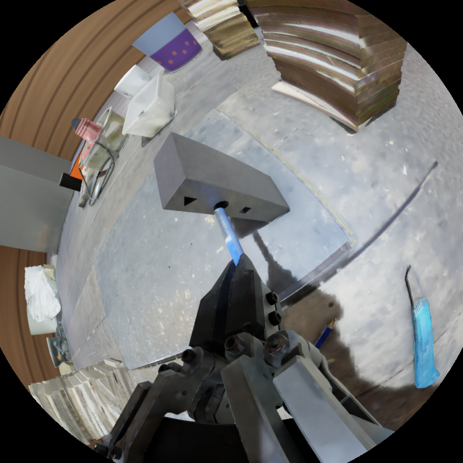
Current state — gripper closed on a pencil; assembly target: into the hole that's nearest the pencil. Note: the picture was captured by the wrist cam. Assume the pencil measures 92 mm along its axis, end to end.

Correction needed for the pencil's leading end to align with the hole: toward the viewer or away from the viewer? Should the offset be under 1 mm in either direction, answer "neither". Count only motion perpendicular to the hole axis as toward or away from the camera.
toward
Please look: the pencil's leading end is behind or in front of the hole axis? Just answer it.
behind
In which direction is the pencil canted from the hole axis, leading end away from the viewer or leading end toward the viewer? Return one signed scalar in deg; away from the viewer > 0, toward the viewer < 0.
14
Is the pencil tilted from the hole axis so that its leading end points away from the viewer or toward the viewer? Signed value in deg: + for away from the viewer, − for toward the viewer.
14
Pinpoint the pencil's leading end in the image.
(219, 211)
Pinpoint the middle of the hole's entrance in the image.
(221, 206)
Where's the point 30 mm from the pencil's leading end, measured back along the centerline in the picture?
(233, 243)
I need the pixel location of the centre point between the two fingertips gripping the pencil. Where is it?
(240, 258)
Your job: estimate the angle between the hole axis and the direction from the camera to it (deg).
60 degrees
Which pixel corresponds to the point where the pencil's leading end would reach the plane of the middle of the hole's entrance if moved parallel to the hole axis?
(218, 209)
